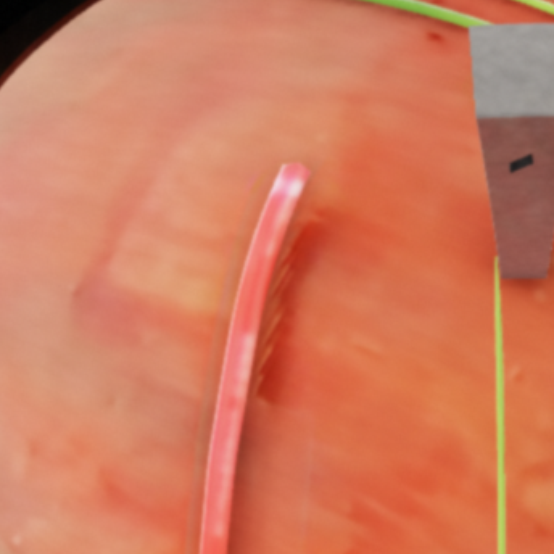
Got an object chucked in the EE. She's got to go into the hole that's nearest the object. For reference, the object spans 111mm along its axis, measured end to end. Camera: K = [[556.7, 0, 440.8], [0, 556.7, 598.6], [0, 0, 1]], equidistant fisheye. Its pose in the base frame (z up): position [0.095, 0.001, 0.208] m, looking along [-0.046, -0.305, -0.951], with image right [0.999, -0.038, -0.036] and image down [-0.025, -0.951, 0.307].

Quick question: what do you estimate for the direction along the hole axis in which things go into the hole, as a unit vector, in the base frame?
[0.00, 1.00, 0.00]

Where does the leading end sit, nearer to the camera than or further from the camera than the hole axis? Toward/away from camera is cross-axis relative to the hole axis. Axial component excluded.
Nearer

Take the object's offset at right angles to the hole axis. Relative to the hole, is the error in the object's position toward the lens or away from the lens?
Toward the lens

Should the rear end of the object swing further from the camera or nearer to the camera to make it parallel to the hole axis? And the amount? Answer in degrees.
Further, 8 deg

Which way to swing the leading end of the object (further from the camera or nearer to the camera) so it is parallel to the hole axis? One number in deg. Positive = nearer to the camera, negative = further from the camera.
8

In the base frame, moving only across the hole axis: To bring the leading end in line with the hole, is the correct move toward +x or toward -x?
+x

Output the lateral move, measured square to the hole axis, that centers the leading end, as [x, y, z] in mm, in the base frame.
[6.4, 0.0, -3.6]

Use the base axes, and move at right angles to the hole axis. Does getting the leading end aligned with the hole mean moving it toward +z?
No
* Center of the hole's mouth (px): [521, 163]
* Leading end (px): [496, 256]
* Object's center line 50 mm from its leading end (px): [501, 515]
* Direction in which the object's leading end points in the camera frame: [-0.01, -0.98, -0.18]
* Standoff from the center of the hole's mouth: 22.5 mm
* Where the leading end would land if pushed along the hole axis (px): [490, 155]
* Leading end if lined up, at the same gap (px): [527, 261]
